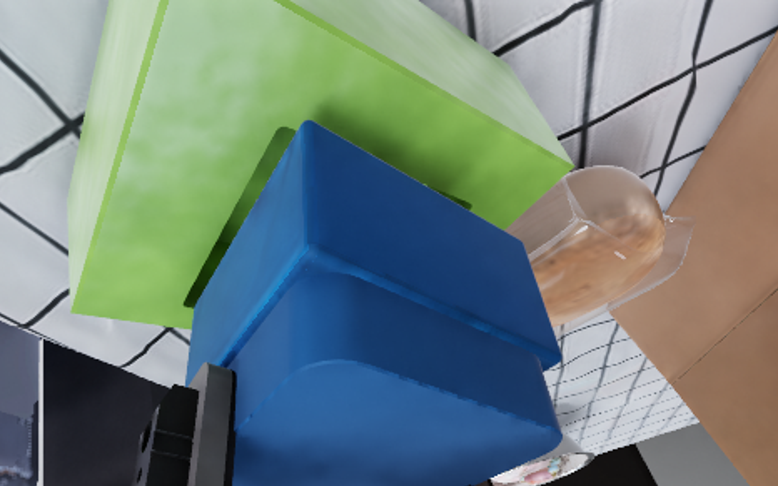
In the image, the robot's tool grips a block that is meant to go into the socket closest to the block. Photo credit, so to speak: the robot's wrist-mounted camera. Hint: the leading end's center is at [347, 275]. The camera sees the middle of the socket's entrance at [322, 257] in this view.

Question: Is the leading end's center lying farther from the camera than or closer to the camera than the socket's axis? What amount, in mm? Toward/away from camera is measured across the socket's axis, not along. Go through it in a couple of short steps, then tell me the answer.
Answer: Leading end at [347, 275], socket at [322, 257]
Gap along the axis ≈ 16.7 mm
Pushed straight in, it lands at [332, 229]
Its miss has a component of 23.3 px closer to the camera
Scale that way ≈ 2.34 px/mm
Offset = 23.3 / 2.34 = 10.0 mm
=> 10.0 mm closer
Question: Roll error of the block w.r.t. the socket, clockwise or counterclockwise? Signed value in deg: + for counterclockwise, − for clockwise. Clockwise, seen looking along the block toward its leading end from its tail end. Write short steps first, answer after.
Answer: Across its leading end, its midline runs from [238, 228] to [436, 313]
Matched to the socket, that would run from [238, 227] to [436, 313]
So it's rolled about 0°
=> 0
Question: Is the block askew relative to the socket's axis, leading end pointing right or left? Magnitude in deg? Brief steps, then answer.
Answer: Leading end at [347, 275]
50 mm back along its center line: [362, 444]
If it were straight, that would be at [404, 447]
The difference has a component of 38.6 px left
At about 4.56 px/mm, that's 38.6 / 4.56 = 8.5 mm
Its tail end leans asin(8.5 / 50) = 10° that way, so its leading end points right
=> 10° right
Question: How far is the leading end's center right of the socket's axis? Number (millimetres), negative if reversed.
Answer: 5.2
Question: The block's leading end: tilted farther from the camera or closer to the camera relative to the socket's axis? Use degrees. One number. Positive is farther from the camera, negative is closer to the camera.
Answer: 8
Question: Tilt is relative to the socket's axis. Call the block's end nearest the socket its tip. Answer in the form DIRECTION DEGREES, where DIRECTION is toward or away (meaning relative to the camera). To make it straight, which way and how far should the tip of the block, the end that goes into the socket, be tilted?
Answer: toward 8
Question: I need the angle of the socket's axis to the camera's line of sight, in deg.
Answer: 50
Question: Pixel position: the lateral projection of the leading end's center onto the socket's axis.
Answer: [336, 302]
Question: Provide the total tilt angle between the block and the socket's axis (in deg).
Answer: 13
